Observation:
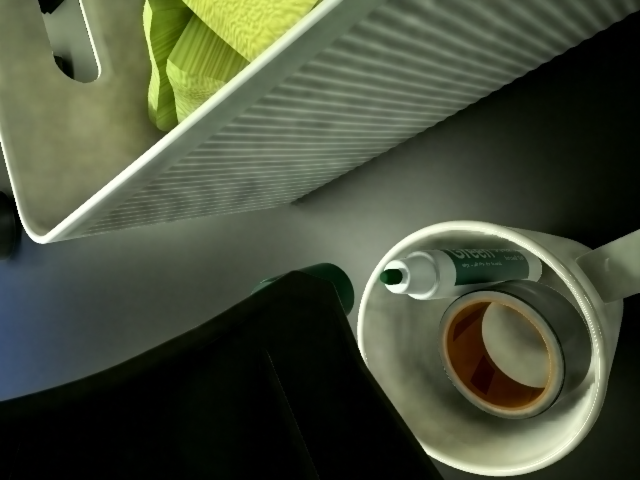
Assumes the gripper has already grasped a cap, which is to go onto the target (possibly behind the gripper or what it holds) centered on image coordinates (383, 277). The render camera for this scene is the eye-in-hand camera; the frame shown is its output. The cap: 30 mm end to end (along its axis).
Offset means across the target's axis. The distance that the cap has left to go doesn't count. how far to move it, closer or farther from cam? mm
closer, 2.4 mm
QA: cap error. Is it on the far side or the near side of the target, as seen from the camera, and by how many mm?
Far side, 2.4 mm
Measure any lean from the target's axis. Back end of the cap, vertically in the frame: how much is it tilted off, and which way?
7.3°, down
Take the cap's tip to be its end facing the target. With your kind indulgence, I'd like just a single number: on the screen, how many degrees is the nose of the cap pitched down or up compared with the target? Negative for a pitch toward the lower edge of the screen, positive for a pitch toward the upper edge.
+7.3°
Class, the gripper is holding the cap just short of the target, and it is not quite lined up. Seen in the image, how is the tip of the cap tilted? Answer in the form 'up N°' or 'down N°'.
up 7.3°
